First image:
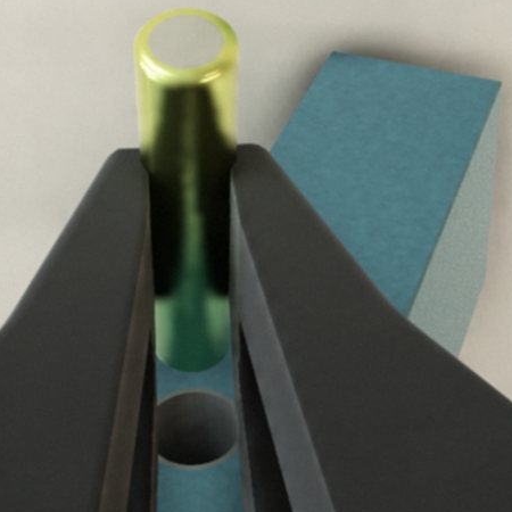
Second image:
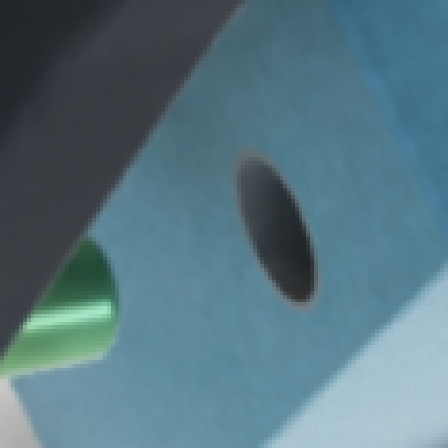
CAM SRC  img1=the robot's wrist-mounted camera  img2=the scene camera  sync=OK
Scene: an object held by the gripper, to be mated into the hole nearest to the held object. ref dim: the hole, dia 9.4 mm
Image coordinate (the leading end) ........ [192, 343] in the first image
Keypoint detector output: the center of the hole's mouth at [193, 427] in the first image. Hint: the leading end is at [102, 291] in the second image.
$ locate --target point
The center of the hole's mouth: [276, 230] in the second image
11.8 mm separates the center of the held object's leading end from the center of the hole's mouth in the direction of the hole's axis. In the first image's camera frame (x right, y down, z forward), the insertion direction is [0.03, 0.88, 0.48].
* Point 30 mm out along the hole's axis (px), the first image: [178, 187]
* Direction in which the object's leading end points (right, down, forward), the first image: [0.00, 0.73, 0.69]
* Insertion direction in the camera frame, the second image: [0.88, -0.40, 0.27]
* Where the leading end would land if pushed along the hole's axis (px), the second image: [273, 221]
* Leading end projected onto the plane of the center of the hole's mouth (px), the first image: [197, 430]
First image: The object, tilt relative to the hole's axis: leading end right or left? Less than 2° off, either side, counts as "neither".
neither
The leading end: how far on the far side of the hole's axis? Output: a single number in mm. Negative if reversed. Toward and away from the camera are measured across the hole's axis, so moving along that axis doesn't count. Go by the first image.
-0.4
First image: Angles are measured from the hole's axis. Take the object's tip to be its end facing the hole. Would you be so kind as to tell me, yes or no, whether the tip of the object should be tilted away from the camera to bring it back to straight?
No
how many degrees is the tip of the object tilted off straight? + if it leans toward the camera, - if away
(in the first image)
-14.9°
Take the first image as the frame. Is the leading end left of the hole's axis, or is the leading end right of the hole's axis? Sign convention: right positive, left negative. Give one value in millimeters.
+0.4
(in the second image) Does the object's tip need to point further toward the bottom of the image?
No
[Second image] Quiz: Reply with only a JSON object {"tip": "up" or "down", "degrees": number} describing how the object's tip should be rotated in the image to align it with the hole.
{"tip": "up", "degrees": 10.0}
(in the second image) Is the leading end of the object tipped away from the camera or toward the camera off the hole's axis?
Away
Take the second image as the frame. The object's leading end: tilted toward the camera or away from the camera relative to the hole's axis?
Away
